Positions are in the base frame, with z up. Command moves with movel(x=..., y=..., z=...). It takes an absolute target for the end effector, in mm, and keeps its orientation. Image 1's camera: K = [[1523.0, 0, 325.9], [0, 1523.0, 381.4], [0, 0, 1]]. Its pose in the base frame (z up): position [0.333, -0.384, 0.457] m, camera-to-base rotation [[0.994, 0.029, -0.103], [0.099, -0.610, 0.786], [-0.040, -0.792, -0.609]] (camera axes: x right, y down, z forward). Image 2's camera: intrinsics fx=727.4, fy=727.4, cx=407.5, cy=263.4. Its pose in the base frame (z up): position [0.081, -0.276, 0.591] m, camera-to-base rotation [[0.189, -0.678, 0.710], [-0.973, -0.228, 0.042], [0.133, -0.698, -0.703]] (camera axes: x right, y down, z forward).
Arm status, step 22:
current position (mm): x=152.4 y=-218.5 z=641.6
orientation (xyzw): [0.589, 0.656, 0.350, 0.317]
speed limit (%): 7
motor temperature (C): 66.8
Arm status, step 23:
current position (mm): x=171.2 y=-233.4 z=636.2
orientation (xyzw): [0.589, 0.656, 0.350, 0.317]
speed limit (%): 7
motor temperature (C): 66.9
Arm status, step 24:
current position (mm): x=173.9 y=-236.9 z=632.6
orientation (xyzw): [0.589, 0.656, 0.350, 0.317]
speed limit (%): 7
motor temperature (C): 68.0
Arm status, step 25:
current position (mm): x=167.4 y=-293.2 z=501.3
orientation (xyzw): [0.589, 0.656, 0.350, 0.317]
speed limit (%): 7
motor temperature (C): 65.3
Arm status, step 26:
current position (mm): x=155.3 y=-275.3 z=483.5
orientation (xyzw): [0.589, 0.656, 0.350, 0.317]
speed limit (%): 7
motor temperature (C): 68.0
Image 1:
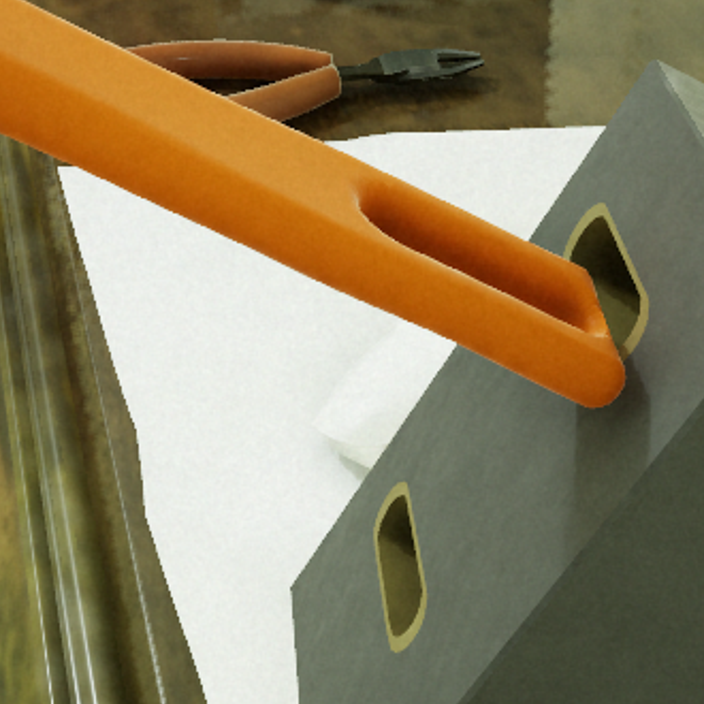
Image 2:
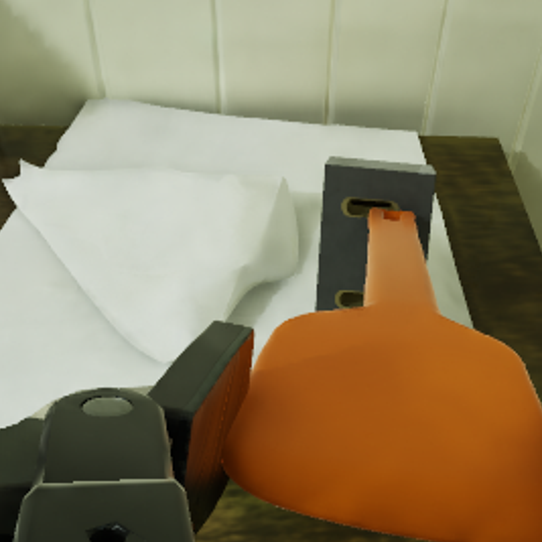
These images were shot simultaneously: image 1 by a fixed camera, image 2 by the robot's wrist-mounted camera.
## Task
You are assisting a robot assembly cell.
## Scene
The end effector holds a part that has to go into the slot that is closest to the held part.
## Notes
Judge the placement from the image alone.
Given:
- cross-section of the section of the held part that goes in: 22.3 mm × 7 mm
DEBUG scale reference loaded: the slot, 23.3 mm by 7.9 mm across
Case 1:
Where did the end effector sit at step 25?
x=167.4 y=-293.2 z=501.3
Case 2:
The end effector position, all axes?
x=155.3 y=-275.3 z=483.5
